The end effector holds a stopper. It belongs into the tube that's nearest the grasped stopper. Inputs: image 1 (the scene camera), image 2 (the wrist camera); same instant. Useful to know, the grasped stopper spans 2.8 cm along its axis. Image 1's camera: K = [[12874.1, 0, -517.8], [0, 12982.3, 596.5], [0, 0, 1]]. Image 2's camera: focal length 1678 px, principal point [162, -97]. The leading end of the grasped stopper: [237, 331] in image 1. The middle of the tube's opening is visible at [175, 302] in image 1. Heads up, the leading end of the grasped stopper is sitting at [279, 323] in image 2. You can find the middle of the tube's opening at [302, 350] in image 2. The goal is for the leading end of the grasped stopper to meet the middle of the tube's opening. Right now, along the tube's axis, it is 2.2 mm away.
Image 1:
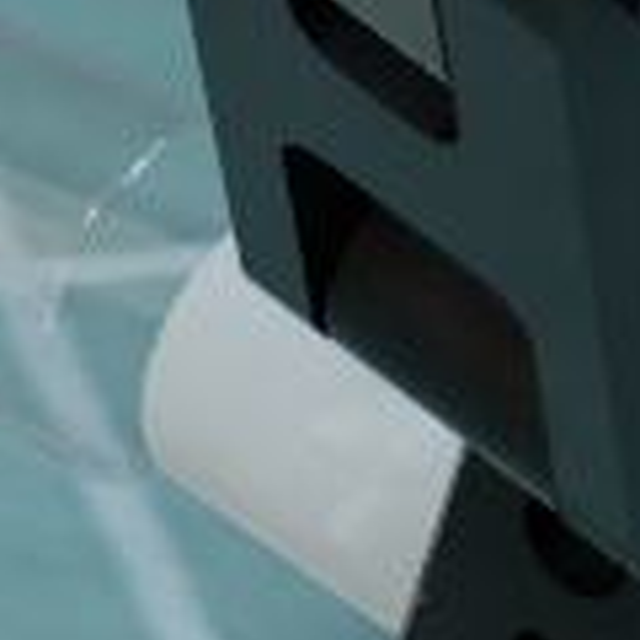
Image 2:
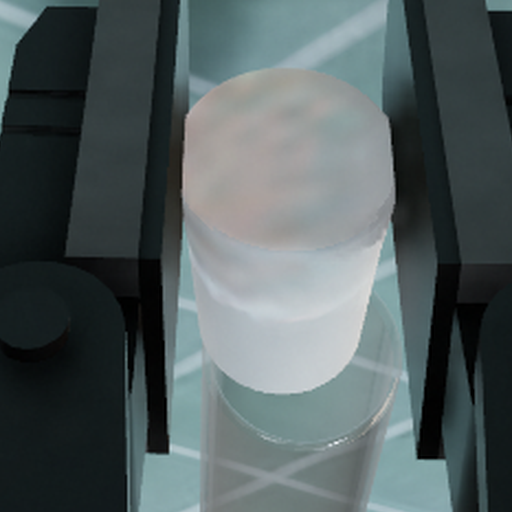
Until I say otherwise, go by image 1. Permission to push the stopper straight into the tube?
Not yet. Swing the stopper's back end 5.6 deg up in the image and 5.2 deg towards the camera, pivoting on its leading end. Move the stopper 2.9 mm towards the camera. Then guide it straight in.
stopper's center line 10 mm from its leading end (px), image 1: [389, 421]
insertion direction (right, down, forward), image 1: [-0.73, -0.35, 0.58]
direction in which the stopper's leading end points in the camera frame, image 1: [-0.73, -0.46, 0.50]
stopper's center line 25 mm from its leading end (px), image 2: [286, 173]
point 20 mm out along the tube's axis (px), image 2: [313, 262]
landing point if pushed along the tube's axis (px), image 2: [278, 332]
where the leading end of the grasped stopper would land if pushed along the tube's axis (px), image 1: [204, 316]
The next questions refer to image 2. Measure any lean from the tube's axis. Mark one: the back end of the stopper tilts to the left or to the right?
left
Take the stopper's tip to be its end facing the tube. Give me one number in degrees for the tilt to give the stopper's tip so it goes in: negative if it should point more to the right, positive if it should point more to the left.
+1.7°
